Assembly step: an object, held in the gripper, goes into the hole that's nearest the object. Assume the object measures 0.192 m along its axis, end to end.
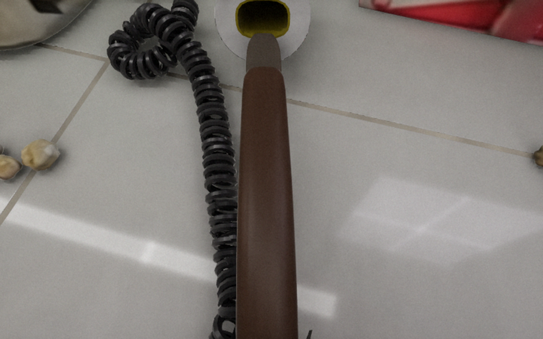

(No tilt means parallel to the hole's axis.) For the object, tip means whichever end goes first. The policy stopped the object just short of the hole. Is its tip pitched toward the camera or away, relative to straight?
Its tip is pitched toward the camera.
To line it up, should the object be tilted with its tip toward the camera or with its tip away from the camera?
Tilt it 18.7° with its tip away from the camera.
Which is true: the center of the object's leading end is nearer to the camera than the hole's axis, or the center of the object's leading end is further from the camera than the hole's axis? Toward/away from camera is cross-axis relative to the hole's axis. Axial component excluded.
Further
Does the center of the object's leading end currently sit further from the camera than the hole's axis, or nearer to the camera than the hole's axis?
Further
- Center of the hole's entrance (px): [262, 19]
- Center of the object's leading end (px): [263, 33]
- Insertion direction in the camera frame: [0.00, -0.72, 0.70]
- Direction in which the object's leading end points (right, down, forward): [-0.02, -0.90, 0.43]
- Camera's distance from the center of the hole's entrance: 16.2 cm
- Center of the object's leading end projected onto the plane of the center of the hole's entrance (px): [263, 28]
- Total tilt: 18.8°
